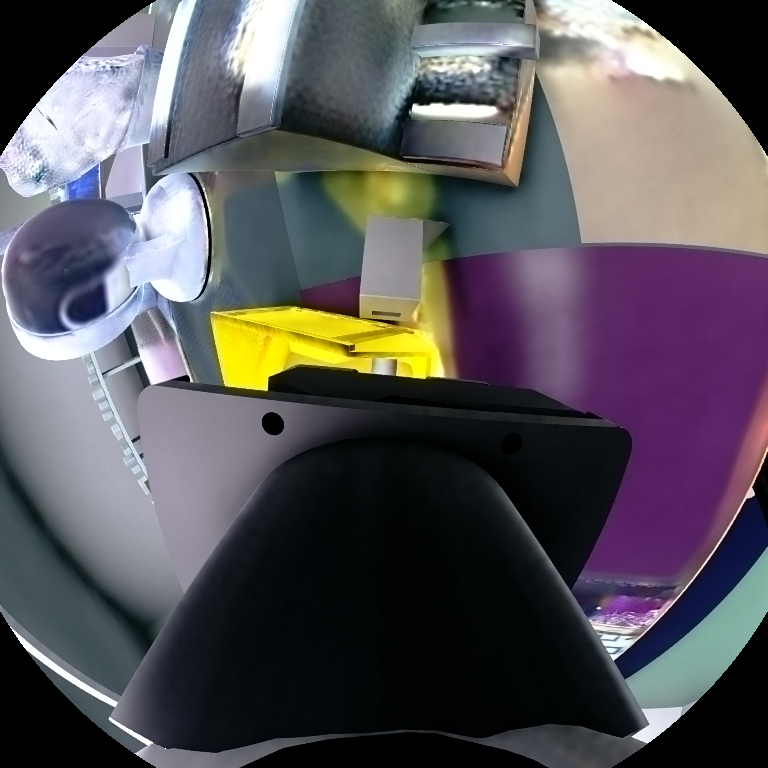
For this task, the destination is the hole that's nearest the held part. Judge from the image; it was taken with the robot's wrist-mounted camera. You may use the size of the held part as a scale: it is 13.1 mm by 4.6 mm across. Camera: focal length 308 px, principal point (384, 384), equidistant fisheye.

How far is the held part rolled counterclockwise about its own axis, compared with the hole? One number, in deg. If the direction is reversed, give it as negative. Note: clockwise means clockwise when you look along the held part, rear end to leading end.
+5
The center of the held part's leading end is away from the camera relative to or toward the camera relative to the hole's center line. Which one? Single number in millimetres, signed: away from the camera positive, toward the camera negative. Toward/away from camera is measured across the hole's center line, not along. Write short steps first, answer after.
Leading end at (384, 359), hole at (386, 313)
Gap along the axis ≈ 23.5 mm
Pushed straight in, it lands at (387, 316)
Its miss has a component of 2.3 px away from the camera
Scale that way ≈ 0.56 px/mm
Offset = 2.3 / 0.56 = 4.1 mm
Final answer: +4.1
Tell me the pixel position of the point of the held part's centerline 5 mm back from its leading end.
(384, 369)
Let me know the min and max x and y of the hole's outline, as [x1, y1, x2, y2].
[371, 310, 402, 317]
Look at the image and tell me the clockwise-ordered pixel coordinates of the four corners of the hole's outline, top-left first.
(372, 310), (402, 313), (400, 317), (371, 314)
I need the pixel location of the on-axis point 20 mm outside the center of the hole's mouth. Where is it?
(384, 351)
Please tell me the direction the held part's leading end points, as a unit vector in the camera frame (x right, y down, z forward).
[0.08, -0.97, 0.21]
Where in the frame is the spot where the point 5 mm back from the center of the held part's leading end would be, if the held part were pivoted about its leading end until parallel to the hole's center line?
(384, 369)
